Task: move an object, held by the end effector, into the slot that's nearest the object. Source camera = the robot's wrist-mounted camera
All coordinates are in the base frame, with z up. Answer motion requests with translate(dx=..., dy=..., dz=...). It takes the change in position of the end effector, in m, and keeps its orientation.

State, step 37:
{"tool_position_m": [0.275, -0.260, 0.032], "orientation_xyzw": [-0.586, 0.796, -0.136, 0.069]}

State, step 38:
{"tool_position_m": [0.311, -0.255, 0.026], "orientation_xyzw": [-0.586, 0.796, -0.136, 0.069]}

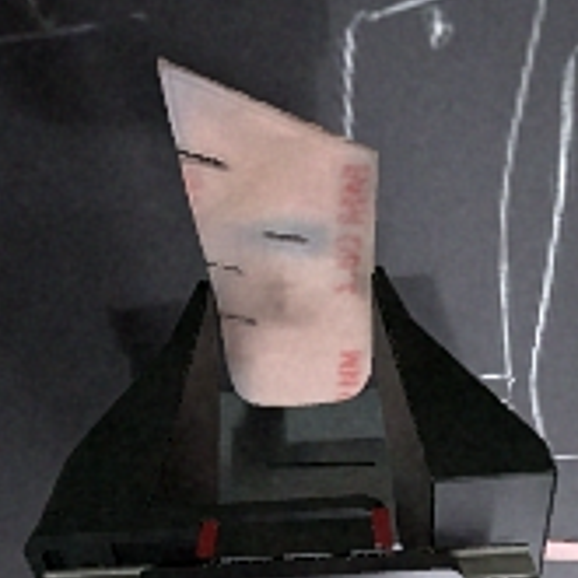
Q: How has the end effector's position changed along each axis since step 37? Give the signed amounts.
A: [0.036, 0.005, -0.006]

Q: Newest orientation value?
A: [-0.586, 0.796, -0.136, 0.069]

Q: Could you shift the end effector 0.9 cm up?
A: translate(dx=0.000, dy=0.000, dz=0.009)
